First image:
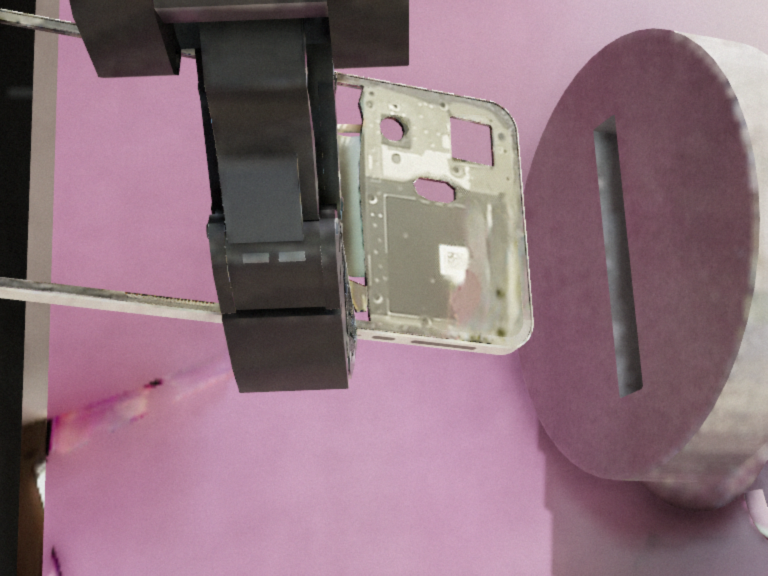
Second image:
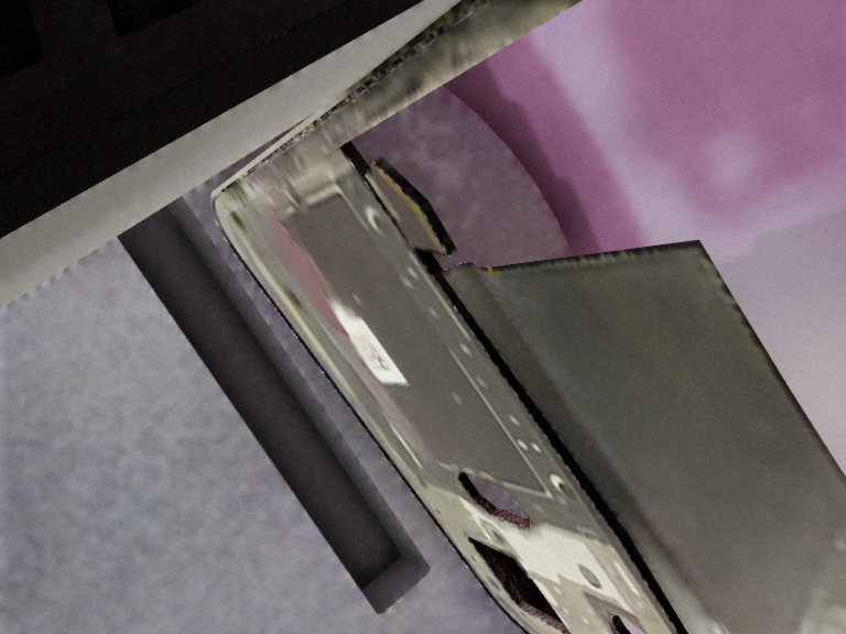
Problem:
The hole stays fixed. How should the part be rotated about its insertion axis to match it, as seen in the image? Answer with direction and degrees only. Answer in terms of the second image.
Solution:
clockwise 3.6 degrees

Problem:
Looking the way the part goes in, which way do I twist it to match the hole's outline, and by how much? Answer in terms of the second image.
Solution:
Clockwise, 3.6°

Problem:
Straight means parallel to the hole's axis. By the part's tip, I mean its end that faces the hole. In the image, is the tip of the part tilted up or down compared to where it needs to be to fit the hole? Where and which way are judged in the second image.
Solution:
up

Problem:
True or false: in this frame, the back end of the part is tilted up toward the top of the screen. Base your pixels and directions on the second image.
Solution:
False

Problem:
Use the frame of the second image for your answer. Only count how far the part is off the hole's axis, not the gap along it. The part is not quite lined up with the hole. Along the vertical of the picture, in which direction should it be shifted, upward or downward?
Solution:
Upward

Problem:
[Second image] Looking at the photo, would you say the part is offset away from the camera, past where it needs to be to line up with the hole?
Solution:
Yes
